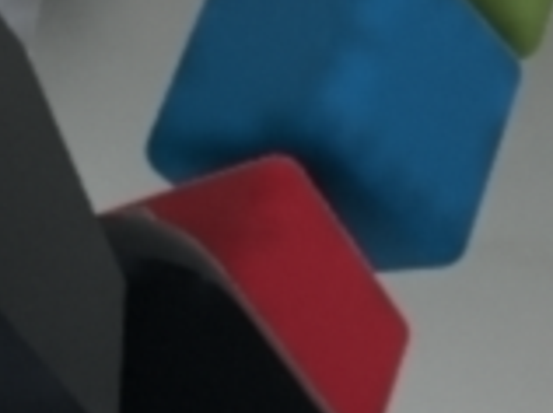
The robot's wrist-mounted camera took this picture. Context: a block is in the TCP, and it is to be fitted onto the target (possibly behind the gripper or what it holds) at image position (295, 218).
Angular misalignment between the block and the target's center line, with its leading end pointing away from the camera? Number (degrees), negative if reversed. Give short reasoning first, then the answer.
If it were straight, the block would be seen about 65° from end-on
It's seen about 47° from end-on
Its rear end leans 65 - 47 = 18° towards the camera, so its leading end points away from the camera
=> 18
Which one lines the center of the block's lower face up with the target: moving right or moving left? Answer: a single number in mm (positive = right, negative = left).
2.7
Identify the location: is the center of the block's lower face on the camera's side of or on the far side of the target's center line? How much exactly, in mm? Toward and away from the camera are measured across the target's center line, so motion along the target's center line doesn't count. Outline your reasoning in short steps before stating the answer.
Leading end at (248, 267), target at (295, 218)
Gap along the axis ≈ 9.4 mm
Pushed straight on, it lands at (278, 187)
Its miss has a component of 23.7 px towards the camera
Scale that way ≈ 4.51 px/mm
Offset = 23.7 / 4.51 = 5.3 mm
=> Camera's side, 5.3 mm
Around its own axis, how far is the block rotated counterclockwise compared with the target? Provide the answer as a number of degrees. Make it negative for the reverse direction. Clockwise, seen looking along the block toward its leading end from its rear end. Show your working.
Across its leading end, its midline runs from (180, 177) to (311, 353)
Matched to the target, that would run from (179, 177) to (312, 352)
So it's rolled about 1° clockwise
=> -1
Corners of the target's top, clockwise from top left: (134, 163), (315, 135), (460, 275), (279, 288)
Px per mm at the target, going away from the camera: 4.4
